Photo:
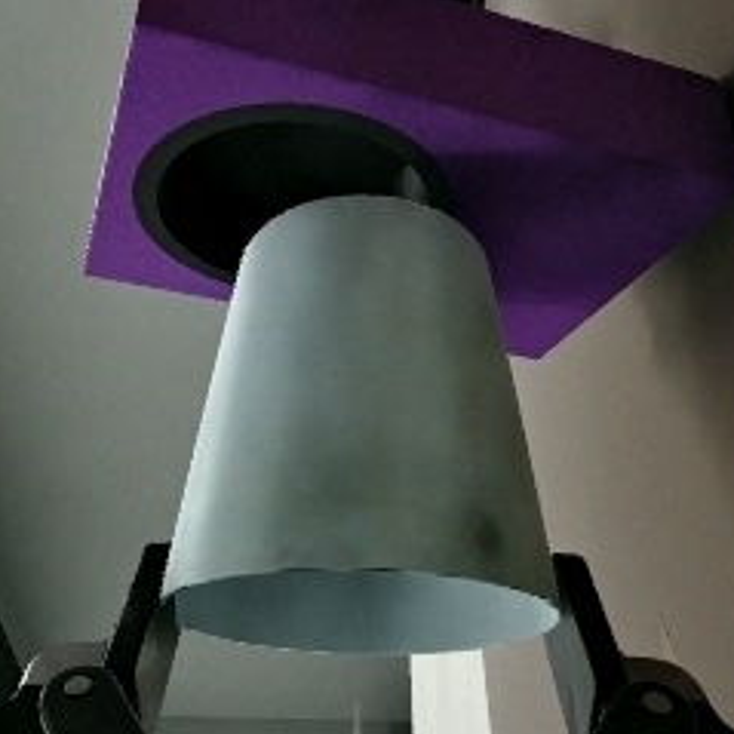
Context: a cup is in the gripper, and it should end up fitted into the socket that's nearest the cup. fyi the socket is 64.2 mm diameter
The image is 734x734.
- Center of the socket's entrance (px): (293, 213)
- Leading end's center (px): (365, 258)
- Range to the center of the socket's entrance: 21.6 cm
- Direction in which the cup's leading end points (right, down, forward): [0.03, -0.85, 0.52]
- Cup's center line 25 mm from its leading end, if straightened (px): (364, 351)
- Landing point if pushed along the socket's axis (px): (365, 230)
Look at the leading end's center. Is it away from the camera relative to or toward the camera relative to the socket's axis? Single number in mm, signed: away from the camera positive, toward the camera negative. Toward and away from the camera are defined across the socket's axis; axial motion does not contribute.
6.2
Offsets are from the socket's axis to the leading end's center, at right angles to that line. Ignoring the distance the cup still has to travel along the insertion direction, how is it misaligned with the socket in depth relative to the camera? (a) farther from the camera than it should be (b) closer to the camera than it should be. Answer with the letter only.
a
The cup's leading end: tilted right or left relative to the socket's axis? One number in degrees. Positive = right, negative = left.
0.8
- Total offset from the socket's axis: 18.3 mm
